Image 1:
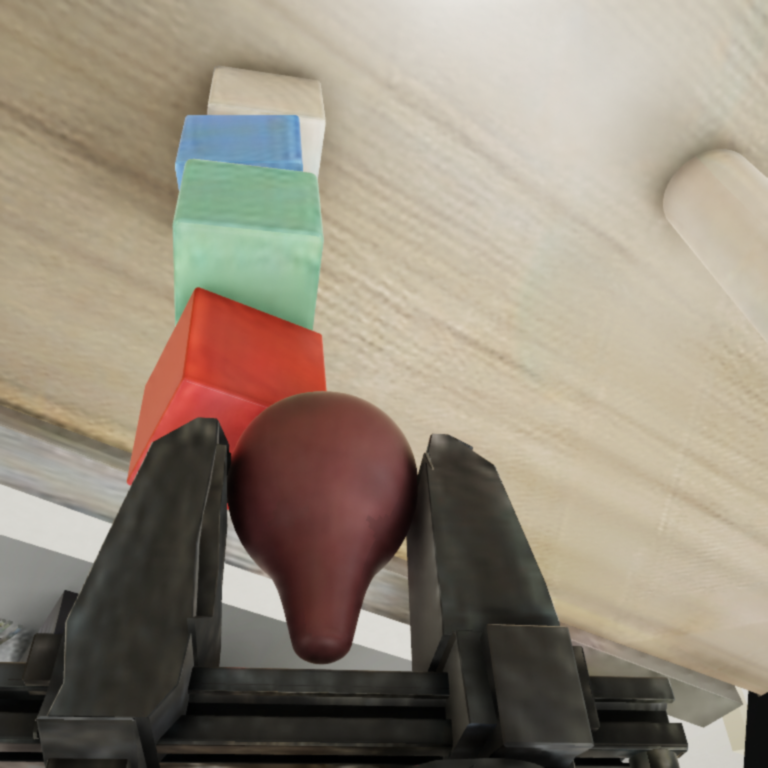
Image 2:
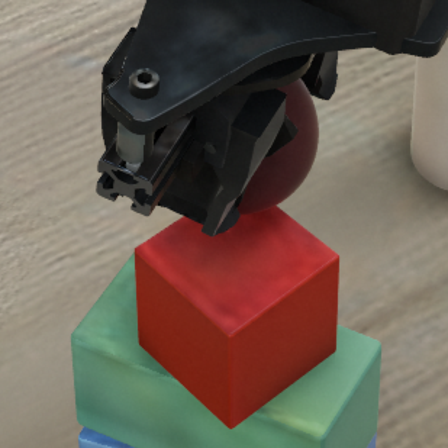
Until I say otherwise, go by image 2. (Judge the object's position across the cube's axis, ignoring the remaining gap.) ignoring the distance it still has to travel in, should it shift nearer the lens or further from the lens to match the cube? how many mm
nearer the lens, 19.0 mm
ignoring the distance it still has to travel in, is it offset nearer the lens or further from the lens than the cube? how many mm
further from the lens, 19.0 mm
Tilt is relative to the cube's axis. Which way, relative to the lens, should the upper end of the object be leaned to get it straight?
Away from the lens
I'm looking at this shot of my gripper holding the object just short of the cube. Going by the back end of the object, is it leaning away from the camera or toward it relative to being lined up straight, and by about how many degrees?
Toward the camera, 3°
